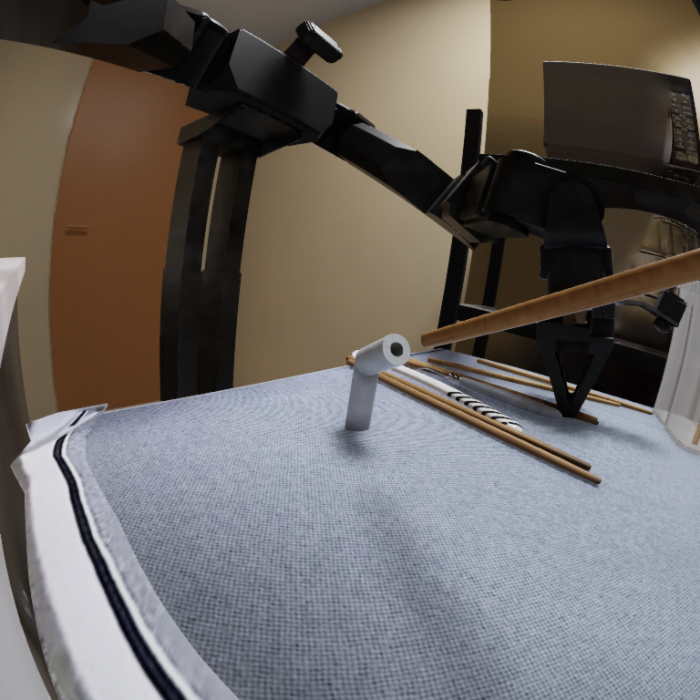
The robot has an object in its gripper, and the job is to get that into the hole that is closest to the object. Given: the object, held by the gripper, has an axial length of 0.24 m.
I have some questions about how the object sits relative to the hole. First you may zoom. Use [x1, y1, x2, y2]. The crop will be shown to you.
[350, 270, 490, 410]
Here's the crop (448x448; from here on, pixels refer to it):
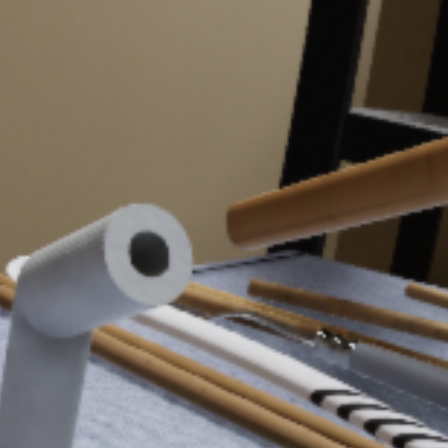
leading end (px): (242, 226)
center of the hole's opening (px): (149, 254)
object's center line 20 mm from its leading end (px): (347, 198)
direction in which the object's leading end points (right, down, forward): [-0.42, 0.14, 0.90]
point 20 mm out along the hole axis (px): (226, 221)

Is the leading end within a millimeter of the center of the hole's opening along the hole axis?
no
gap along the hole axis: 28.6 mm
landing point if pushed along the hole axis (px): (129, 272)

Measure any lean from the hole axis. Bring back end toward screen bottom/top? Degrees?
Toward screen top, 4°

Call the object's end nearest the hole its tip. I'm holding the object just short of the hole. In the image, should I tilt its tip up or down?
Down

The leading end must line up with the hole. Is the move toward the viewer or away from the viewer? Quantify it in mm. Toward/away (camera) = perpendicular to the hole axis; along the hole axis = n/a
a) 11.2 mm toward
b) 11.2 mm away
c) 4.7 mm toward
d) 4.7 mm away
d

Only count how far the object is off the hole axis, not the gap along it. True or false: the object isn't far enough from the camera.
True
